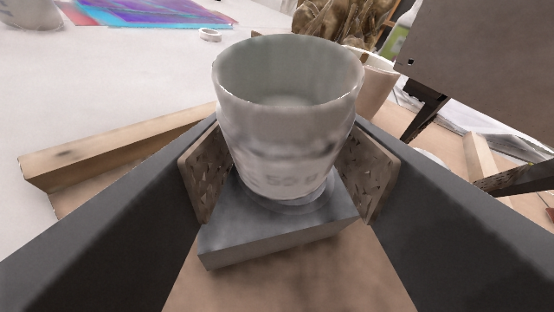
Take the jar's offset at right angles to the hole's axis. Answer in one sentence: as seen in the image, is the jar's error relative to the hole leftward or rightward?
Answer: Its error is leftward.
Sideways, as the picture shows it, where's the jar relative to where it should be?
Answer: Too far left
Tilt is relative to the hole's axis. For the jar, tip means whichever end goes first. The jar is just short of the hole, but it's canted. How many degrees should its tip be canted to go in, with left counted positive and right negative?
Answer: +9.8°
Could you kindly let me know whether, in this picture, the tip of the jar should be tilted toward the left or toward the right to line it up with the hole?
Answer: The tip should be tilted toward the left.
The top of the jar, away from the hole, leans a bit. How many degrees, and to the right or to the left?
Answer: 9.8° to the left
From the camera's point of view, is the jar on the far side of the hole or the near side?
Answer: The near side
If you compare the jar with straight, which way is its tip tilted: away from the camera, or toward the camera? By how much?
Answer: Away from the camera, 10.7 degrees
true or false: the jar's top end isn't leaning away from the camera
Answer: true
